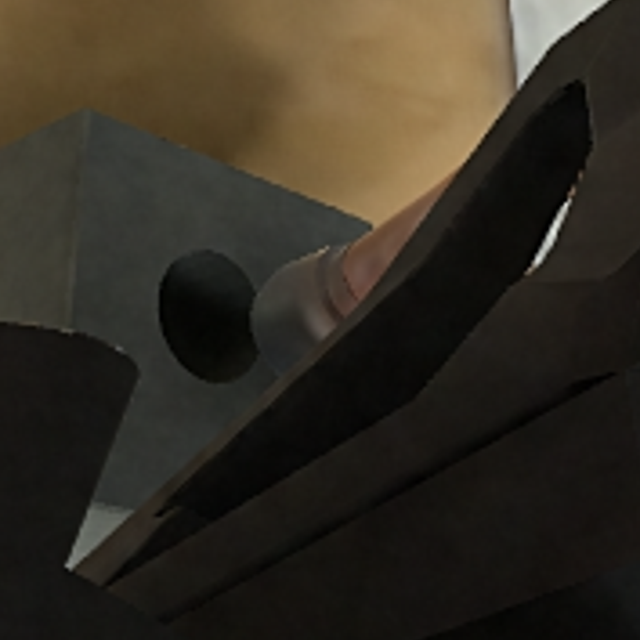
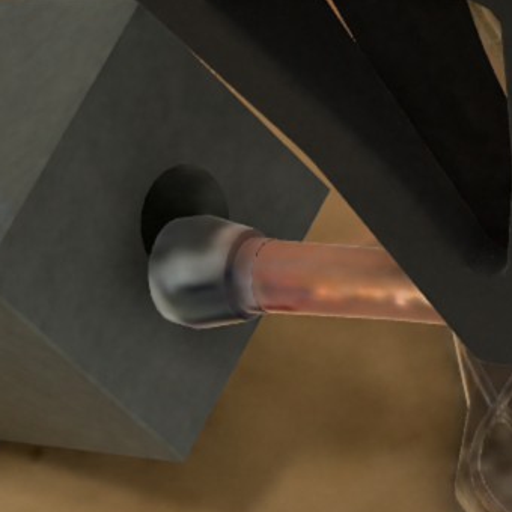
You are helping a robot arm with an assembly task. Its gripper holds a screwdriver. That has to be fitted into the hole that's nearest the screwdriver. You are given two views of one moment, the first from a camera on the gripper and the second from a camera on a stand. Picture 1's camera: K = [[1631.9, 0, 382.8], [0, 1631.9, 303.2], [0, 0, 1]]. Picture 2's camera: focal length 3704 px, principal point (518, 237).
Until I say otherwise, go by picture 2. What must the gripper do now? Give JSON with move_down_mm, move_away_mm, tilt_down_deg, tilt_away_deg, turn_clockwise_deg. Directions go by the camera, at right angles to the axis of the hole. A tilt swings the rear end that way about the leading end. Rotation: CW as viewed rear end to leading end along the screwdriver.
{"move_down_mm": -5.9, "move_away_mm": 5.7, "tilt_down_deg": 0, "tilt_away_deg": -14, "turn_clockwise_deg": 0}

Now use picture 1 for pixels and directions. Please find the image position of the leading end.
(290, 342)

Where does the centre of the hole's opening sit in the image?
(212, 316)

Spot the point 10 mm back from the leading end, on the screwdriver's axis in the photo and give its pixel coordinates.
(345, 302)

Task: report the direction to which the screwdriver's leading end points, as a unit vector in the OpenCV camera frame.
[-0.61, 0.43, 0.67]

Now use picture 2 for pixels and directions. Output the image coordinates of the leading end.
(166, 269)

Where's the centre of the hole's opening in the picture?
(185, 222)

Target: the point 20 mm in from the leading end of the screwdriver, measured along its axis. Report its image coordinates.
(303, 278)

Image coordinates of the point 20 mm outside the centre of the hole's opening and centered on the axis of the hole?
(294, 228)

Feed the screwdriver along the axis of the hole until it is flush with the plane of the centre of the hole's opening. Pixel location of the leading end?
(147, 267)

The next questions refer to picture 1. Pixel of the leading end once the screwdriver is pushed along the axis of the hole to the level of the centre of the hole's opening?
(267, 348)

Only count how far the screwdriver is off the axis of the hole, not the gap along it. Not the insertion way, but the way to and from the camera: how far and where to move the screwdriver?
6 mm closer to the camera

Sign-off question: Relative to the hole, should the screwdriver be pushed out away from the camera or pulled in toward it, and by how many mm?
In toward the camera, 6 mm
